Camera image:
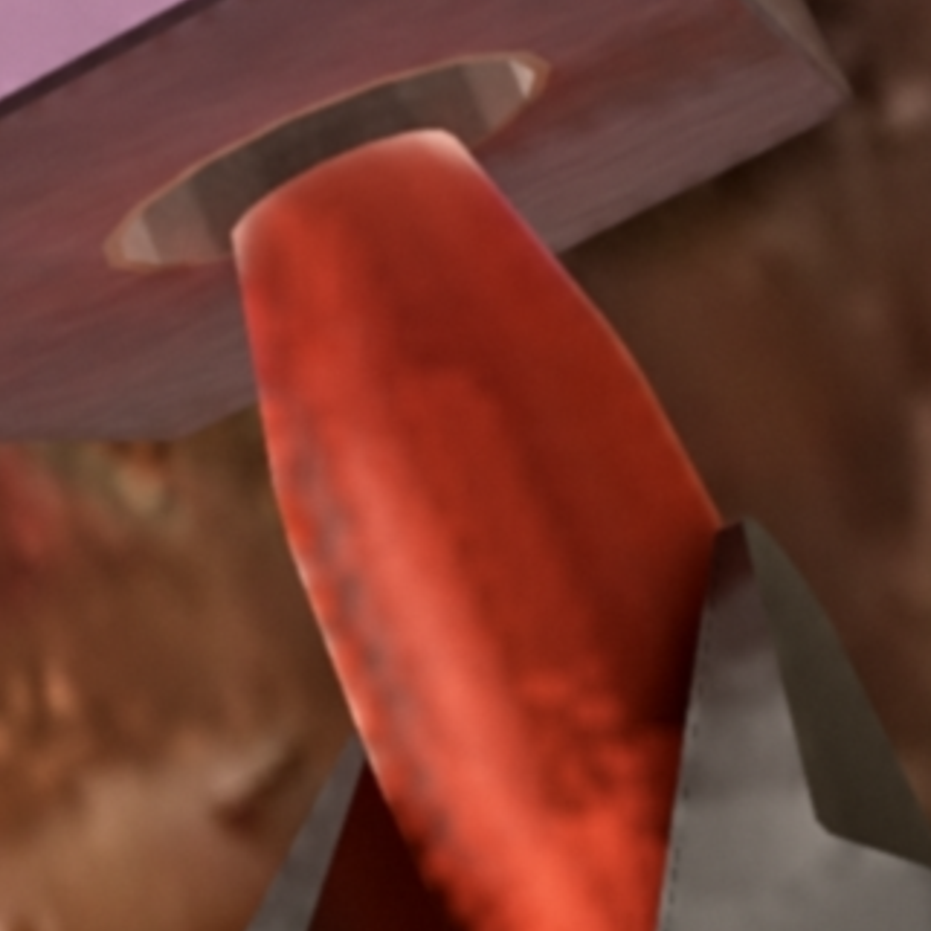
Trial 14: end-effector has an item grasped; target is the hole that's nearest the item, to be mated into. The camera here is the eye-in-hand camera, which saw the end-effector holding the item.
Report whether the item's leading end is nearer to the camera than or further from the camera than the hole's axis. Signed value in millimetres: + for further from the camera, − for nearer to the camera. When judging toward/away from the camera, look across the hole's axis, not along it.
5.2
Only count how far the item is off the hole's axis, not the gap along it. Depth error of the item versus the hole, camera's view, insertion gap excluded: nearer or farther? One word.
farther
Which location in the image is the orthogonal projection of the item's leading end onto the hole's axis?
[333, 174]
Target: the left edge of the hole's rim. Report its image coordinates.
[122, 256]
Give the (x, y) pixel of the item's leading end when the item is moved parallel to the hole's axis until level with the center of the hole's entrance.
[341, 184]
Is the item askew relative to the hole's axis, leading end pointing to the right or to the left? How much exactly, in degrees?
left, 1.2°
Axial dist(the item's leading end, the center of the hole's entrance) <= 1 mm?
yes
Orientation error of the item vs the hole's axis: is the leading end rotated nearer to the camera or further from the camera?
further
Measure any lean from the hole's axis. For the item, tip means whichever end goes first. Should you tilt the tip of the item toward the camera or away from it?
toward
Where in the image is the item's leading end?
[345, 192]
